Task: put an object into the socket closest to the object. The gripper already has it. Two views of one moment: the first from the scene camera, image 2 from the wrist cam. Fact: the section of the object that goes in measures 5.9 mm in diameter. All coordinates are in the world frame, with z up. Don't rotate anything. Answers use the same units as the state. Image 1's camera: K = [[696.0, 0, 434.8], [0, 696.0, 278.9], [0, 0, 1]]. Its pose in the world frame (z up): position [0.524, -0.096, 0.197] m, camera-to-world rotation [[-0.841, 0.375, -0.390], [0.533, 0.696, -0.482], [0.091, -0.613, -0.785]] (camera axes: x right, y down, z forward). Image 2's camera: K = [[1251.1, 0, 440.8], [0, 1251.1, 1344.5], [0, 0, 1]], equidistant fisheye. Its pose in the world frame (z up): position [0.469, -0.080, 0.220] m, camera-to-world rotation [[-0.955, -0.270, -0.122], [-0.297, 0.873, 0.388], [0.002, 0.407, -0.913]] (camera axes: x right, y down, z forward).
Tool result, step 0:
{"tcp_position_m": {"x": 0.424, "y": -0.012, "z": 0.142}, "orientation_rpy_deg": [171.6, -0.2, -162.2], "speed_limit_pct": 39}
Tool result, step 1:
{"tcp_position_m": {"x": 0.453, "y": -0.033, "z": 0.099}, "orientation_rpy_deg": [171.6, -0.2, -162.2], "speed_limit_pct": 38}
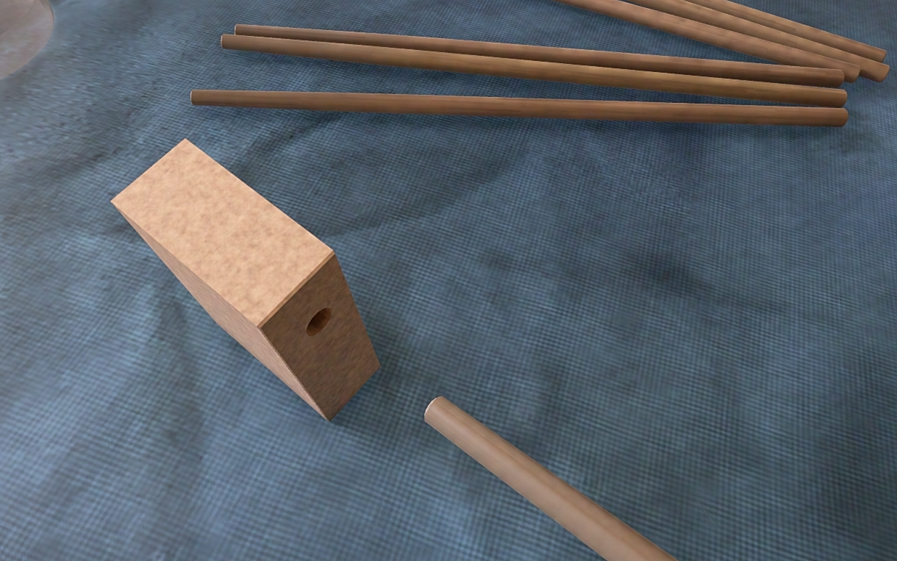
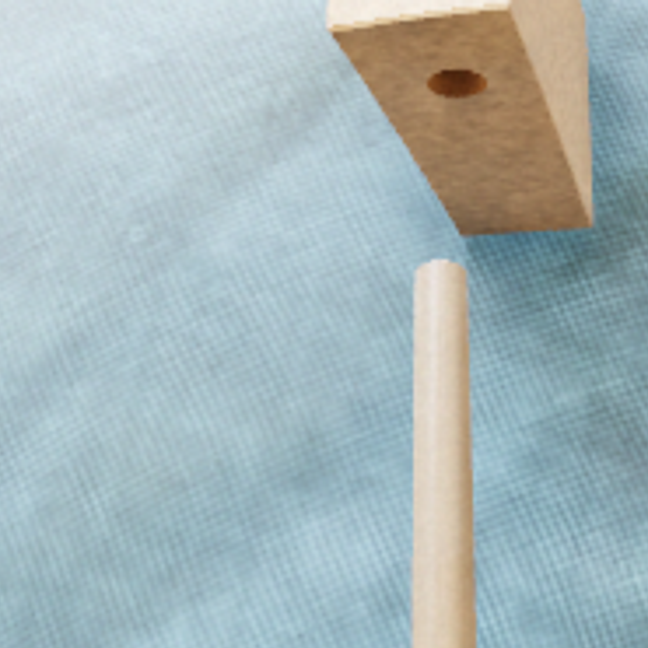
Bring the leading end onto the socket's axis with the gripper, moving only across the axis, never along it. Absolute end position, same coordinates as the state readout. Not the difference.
{"x": 0.451, "y": -0.034, "z": 0.093}

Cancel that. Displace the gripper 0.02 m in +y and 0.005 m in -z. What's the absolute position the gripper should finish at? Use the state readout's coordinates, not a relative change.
{"x": 0.453, "y": -0.013, "z": 0.094}
